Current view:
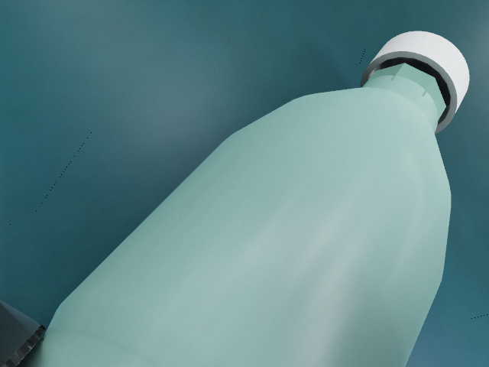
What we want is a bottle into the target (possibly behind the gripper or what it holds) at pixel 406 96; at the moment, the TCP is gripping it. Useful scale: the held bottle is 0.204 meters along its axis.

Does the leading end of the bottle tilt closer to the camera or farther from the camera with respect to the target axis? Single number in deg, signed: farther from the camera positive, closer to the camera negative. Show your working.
Leading end at [404, 100]
50 mm back along its center line: [337, 197]
If it were straight, that would be at [339, 200]
The difference has a component of 2.3 px closer to the camera
At about 2.76 px/mm, that's 2.3 / 2.76 = 0.8 mm
Its tail end leans asin(0.8 / 50) = 1° that way, so its leading end points farther from the camera
Final answer: 1
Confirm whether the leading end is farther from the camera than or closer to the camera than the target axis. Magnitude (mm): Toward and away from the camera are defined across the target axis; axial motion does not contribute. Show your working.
Leading end at [404, 100], target at [406, 96]
Gap along the axis ≈ 3.2 mm
Pushed straight in, it lands at [407, 95]
Its miss has a component of 1.4 px closer to the camera
Scale that way ≈ 2.76 px/mm
Offset = 1.4 / 2.76 = 0.5 mm
Final answer: closer, 0.5 mm
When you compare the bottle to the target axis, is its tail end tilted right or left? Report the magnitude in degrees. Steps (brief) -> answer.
Leading end at [404, 100]
50 mm back along its center line: [337, 197]
If it were straight, that would be at [339, 200]
The difference has a component of 3.0 px left
At about 4.04 px/mm, that's 3.0 / 4.04 = 0.7 mm
Its tail end leans asin(0.7 / 50) = 1° that way, so its leading end points right
Final answer: left, 1°
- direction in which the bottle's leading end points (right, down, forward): [0.51, -0.57, 0.65]
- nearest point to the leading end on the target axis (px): [403, 101]
